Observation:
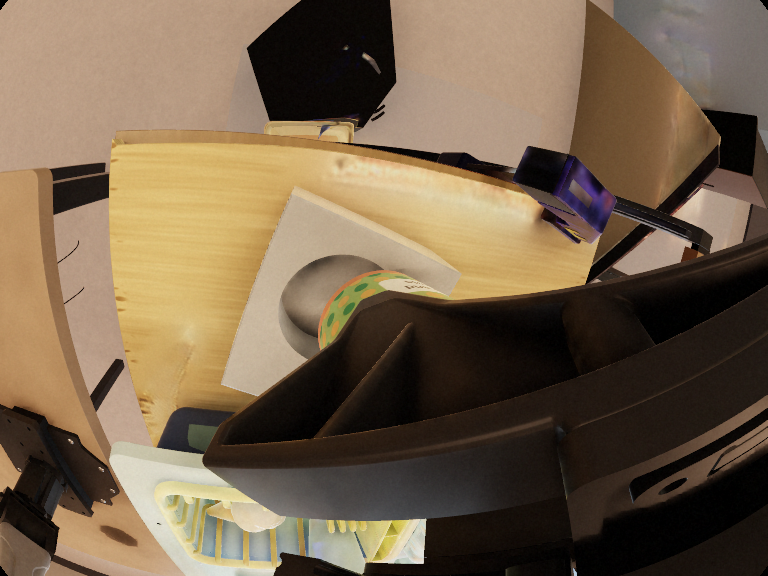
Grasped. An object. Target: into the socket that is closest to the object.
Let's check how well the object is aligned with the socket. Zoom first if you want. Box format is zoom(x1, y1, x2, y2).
zoom(170, 160, 470, 460)
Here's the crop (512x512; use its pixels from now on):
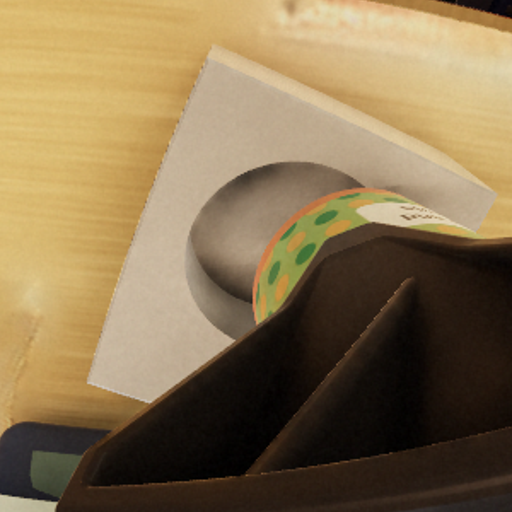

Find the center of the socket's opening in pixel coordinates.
(291, 264)

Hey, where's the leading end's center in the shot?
(356, 290)

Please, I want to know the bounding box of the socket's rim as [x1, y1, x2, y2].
[185, 161, 394, 351]

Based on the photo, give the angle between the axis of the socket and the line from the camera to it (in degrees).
28 deg

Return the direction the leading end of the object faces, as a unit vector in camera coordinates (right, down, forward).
[-0.35, -0.26, 0.90]

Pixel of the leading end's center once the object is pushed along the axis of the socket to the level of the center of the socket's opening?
(348, 271)

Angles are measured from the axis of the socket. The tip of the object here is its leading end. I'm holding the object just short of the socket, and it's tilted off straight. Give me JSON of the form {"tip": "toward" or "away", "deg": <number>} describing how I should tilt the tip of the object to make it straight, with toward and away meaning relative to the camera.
{"tip": "toward", "deg": 4}

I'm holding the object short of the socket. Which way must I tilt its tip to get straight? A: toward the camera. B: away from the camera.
A

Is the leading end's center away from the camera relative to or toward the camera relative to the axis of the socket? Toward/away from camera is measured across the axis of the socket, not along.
away

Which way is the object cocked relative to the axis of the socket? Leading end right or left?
left

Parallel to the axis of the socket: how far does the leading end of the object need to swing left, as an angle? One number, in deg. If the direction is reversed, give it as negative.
-9
